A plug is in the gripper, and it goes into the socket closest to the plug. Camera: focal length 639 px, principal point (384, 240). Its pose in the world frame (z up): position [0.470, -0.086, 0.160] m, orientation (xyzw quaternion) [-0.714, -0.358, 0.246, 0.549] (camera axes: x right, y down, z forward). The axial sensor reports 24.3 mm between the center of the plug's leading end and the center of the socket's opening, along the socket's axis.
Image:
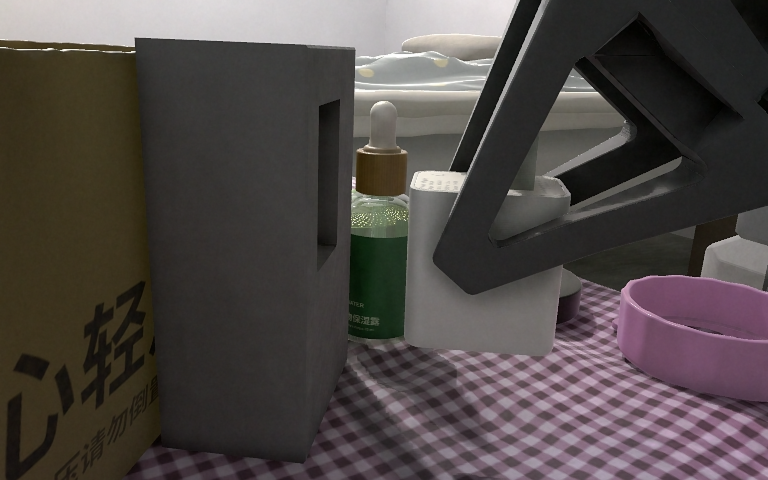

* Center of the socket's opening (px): (328, 183)
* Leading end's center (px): (408, 256)
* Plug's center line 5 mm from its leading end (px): (426, 257)
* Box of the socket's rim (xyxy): [316, 98, 340, 273]
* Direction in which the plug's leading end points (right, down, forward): [-0.99, -0.06, 0.10]
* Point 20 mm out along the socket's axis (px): (398, 187)
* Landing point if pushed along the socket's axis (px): (323, 249)
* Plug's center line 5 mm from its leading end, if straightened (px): (426, 257)
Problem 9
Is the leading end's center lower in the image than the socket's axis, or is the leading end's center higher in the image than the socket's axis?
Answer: Lower
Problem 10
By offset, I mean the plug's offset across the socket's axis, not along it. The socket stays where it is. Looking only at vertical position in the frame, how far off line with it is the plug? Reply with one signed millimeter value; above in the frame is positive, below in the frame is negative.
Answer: -19 mm
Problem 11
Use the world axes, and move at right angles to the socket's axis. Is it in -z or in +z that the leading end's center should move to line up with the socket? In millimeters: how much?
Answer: +z, 18 mm
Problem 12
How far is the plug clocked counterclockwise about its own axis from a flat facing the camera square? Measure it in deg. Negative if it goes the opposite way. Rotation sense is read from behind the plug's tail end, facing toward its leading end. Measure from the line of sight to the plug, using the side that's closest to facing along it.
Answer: 19
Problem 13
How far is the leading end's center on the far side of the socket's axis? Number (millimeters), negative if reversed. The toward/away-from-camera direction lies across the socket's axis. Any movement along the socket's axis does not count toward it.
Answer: -1
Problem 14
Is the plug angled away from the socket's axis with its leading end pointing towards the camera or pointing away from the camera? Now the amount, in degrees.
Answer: Towards, 1°
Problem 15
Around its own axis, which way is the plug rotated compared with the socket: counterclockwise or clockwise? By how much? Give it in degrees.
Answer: Counterclockwise, 1°
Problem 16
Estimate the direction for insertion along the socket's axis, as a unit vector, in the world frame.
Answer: [-0.72, -0.69, 0.00]
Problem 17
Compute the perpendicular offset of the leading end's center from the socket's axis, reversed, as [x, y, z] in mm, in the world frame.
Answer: [-4.1, 4.3, 17.8]
